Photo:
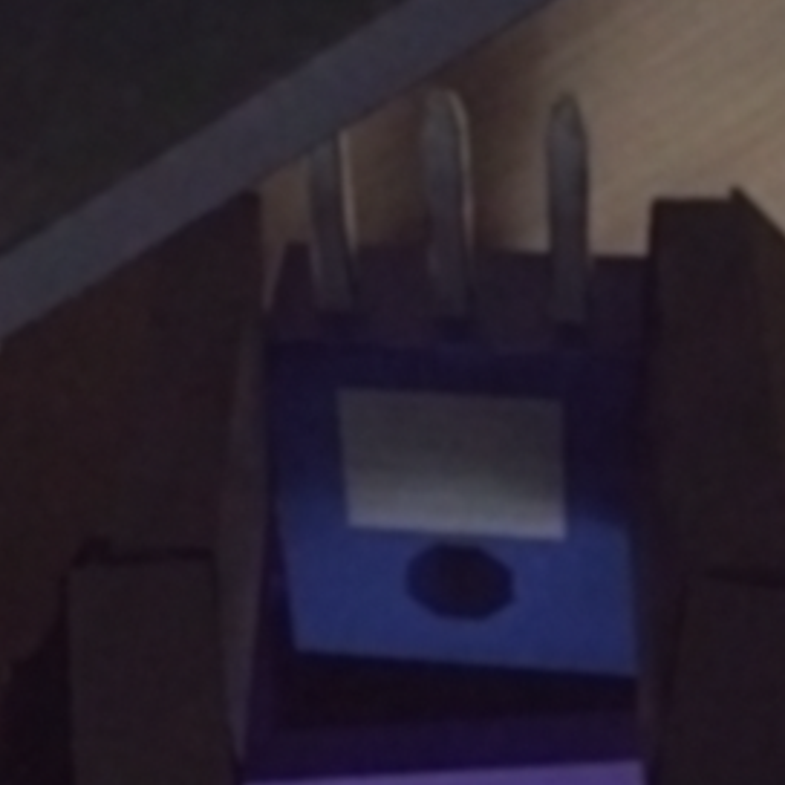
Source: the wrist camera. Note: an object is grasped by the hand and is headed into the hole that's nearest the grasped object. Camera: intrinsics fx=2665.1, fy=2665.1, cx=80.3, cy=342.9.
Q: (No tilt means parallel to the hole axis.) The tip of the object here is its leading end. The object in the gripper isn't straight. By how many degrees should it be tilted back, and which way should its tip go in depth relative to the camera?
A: 2°, tip away from the camera
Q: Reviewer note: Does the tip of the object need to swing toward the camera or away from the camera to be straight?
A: The tip needs to swing 2° away from the camera.
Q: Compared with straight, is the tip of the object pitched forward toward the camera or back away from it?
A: The tip is pitched forward toward the camera.
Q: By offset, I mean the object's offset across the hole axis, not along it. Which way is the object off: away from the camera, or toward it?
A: away
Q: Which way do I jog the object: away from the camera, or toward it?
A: toward
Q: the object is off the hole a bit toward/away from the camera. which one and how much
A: away, 1.9 mm
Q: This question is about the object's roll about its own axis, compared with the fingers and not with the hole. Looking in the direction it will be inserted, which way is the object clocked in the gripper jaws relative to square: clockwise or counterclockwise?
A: Clockwise
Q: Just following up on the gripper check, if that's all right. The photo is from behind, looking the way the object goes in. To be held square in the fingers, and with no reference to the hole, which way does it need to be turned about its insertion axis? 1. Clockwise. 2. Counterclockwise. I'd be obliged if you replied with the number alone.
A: 2
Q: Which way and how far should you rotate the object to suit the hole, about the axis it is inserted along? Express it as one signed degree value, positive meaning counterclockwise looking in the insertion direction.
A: +11°
